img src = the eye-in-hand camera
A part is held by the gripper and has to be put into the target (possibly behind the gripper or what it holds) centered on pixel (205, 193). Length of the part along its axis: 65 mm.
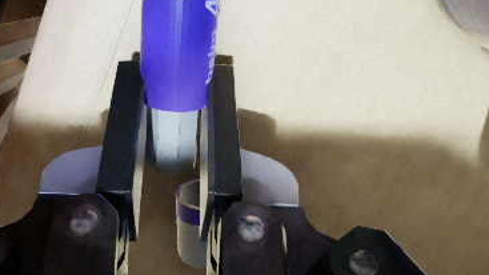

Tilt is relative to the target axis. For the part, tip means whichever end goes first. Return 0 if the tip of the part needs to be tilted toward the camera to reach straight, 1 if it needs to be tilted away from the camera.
0
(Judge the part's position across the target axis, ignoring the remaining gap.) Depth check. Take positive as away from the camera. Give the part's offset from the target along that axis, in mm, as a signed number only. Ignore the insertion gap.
-9.8
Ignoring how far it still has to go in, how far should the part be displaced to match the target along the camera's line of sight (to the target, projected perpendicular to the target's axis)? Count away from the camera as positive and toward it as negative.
+9.8 mm
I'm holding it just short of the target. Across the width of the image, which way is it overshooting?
To the left.
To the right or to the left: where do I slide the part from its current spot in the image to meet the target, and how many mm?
To the right, 9.6 mm
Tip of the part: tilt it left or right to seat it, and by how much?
Right by 5°
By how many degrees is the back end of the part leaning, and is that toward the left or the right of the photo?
5°, toward the right.
